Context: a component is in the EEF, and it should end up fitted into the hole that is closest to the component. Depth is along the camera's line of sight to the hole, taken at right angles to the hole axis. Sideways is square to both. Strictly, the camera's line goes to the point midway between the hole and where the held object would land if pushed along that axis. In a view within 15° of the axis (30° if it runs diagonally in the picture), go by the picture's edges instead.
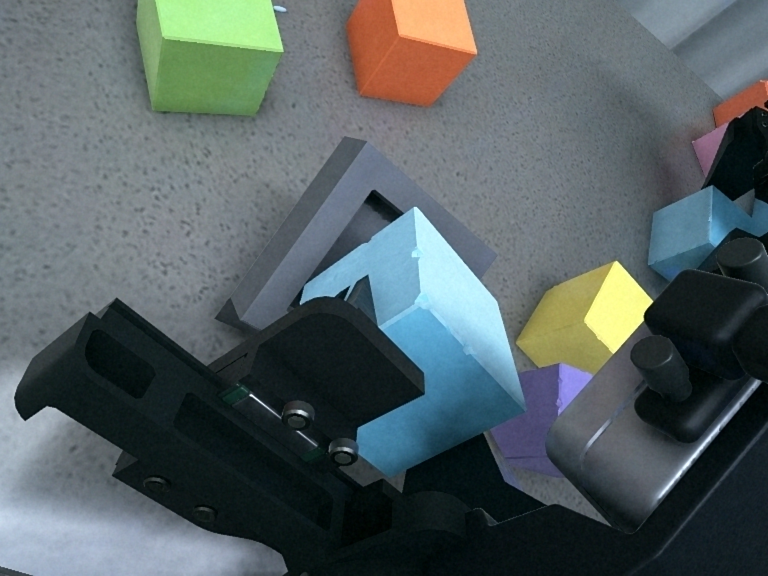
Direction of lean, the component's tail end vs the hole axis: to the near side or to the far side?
Near side

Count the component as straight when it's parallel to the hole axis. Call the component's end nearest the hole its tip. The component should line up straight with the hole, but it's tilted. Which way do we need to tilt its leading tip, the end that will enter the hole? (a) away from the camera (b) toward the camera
b

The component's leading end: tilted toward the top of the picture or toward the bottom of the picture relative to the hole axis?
Up

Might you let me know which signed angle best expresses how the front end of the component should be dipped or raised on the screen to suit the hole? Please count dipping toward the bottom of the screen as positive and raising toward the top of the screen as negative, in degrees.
+26°

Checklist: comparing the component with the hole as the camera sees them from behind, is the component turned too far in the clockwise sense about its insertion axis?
Yes

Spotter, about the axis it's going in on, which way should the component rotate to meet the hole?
Counterclockwise

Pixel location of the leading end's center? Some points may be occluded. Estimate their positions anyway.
(401, 293)

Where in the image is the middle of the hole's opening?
(381, 286)

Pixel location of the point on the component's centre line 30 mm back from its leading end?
(402, 342)

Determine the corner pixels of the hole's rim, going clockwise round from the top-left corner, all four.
(373, 188), (466, 264), (389, 370), (285, 310)

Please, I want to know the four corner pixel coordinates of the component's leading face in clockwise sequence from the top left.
(303, 285), (415, 204), (497, 301), (389, 364)

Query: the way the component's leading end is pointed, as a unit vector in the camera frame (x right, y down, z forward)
[0.01, -0.57, 0.82]

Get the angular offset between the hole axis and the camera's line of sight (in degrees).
30°

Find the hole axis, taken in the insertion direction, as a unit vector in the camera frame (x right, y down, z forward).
[-0.39, -0.33, 0.86]

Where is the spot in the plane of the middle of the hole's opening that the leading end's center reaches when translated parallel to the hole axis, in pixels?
(385, 280)

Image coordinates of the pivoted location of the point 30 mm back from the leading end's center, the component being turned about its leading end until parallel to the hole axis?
(437, 321)

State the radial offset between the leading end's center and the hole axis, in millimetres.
2.8 mm
